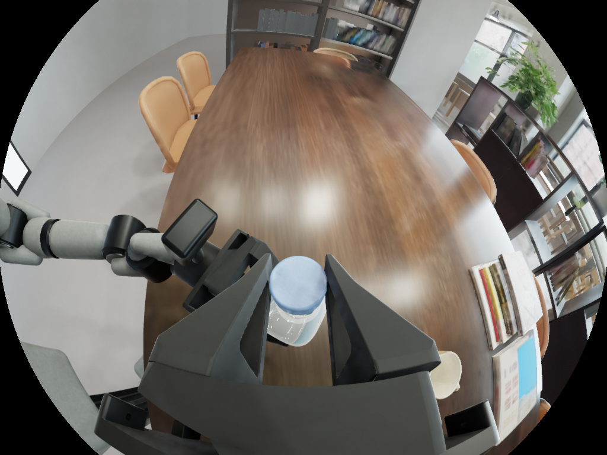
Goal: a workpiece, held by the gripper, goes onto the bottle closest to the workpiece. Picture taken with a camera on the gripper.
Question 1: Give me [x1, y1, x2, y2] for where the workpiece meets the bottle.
[240, 260, 340, 360]
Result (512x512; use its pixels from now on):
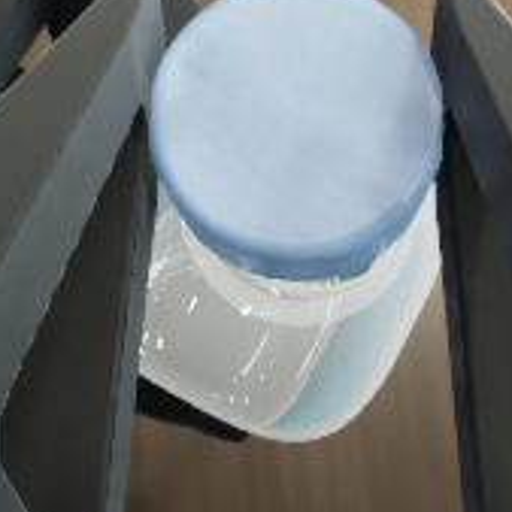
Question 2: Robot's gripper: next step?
Tilt the workpiece's tail end 9 degrees right, pivoting on its bottom. Shift the workpiece 4.1 mm right and 1.6 mm toward the bottom of the picture. Then slide it straight on.
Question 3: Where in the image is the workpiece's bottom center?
(298,149)
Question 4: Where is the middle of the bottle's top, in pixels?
(318,184)
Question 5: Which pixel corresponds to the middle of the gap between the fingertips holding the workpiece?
(297,11)
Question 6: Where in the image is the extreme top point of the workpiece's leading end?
(299,24)
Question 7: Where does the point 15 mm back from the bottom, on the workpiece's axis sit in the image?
(296,114)
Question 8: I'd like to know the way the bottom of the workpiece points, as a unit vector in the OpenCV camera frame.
[-0.01, 0.51, 0.86]
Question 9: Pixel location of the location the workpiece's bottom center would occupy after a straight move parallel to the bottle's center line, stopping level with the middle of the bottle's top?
(285,170)
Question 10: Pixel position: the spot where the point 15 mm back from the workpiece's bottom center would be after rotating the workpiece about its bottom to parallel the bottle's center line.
(320,113)
